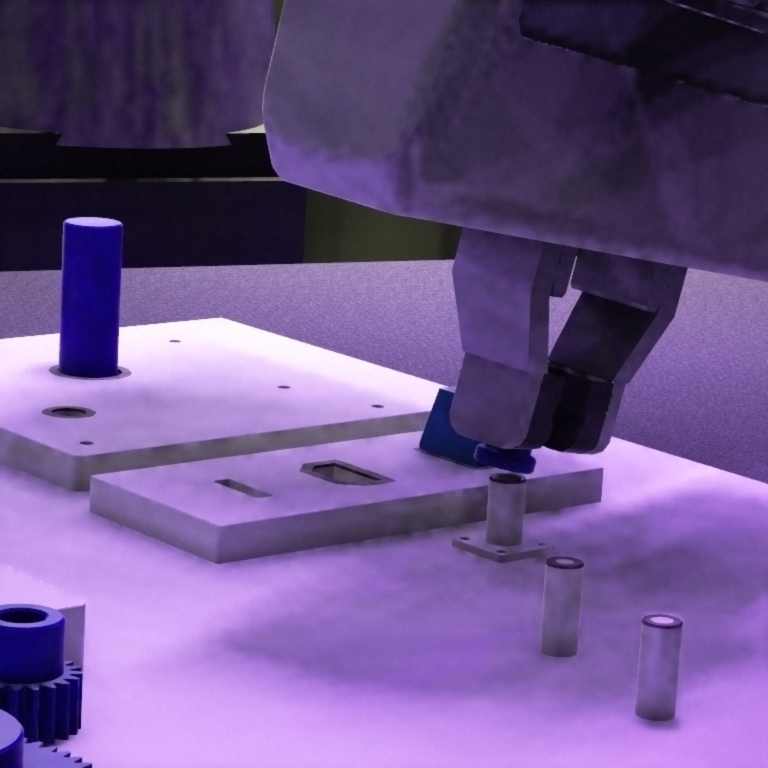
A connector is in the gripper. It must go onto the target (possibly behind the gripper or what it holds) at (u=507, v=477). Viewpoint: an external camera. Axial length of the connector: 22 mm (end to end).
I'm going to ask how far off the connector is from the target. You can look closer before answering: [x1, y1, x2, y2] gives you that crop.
[450, 410, 560, 520]
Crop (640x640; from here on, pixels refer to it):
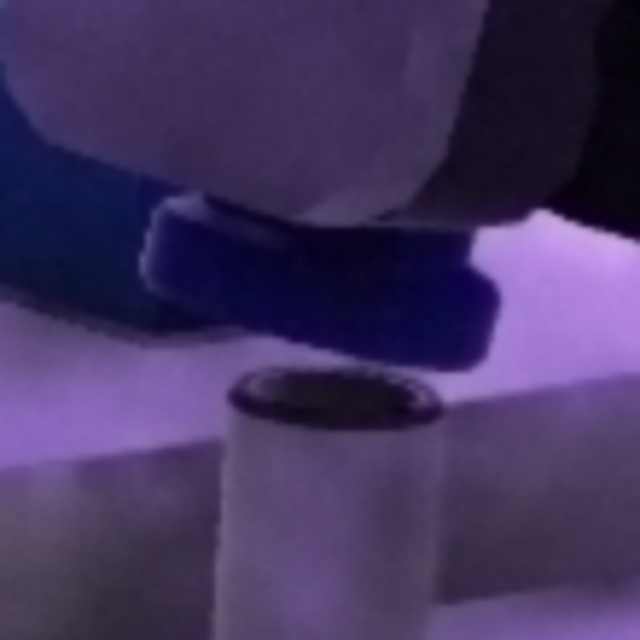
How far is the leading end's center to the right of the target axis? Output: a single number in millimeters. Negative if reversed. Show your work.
Leading end at [310, 326], target at [336, 390]
Gap along the axis ≈ 2.9 mm
Pushed straight on, it lands at [305, 398]
Its miss has a component of 30.7 px to the left
Scale that way ≈ 26.02 px/mm
Offset = 30.7 / 26.02 = 1.2 mm
Final answer: -1.2
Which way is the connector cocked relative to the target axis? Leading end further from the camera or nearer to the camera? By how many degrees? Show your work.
If it were straight, the connector would be seen about 76° from end-on
It's seen about 83° from end-on
Its top leans 83 - 76 = 7° further from the camera, so its leading end points nearer to the camera
Final answer: nearer, 7°
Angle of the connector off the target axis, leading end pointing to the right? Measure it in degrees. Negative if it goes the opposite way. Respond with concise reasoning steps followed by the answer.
Leading end at [310, 326]
10 mm back along its center line: [374, 75]
If it were straight, that would be at [326, 72]
The difference has a component of 47.6 px to the right
At about 26.14 px/mm, that's 47.6 / 26.14 = 1.8 mm
Its top leans asin(1.8 / 10) = 10° that way, so its leading end points to the left
Final answer: -10
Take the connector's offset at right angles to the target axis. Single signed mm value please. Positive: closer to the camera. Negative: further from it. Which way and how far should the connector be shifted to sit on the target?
-1.7
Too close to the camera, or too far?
Too close.
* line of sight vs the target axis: 76°
